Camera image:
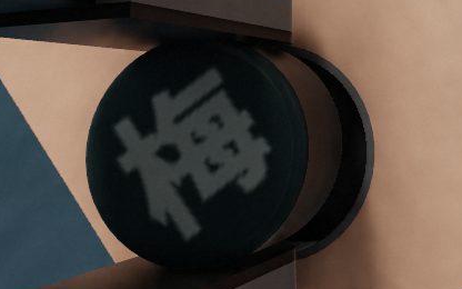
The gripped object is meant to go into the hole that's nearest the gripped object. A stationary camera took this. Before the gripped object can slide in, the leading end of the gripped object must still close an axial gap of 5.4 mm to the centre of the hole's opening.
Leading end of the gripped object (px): (243, 145)
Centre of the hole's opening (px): (272, 152)
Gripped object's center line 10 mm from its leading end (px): (210, 149)
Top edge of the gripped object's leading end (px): (231, 45)
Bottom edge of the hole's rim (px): (286, 253)
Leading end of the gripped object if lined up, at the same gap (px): (253, 156)
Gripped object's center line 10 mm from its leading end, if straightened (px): (202, 152)
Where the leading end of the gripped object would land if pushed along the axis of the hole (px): (263, 142)
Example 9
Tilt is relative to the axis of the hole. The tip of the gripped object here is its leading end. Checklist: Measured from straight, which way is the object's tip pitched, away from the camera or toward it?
The tip is pitched 6° away from the camera.
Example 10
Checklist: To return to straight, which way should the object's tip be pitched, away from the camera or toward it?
The tip should be pitched 6° toward the camera.
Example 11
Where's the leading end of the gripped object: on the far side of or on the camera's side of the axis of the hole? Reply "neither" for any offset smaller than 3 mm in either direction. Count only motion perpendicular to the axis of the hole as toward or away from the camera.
neither
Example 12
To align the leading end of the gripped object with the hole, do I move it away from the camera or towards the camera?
Towards
